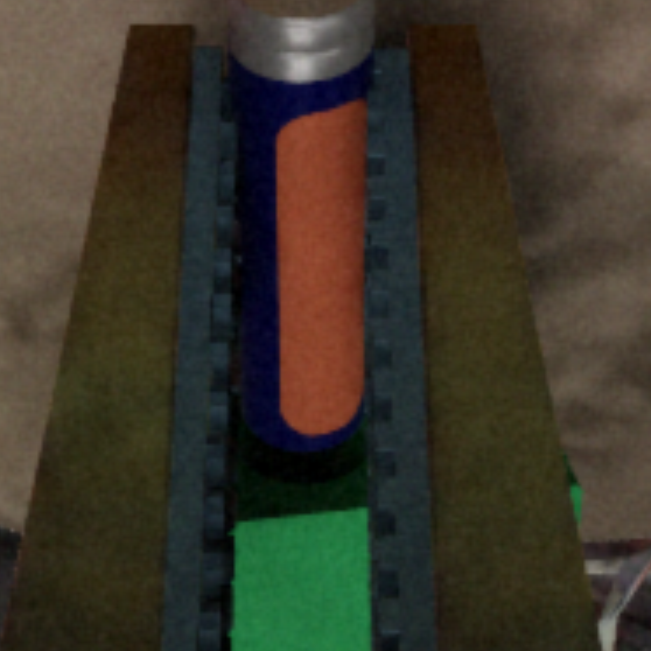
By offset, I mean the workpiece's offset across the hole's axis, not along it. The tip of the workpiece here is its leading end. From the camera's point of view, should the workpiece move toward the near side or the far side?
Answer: Toward the far side.
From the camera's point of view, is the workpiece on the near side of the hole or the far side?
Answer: The near side.
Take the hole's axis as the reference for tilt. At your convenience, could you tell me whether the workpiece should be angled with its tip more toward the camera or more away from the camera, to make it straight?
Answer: Toward
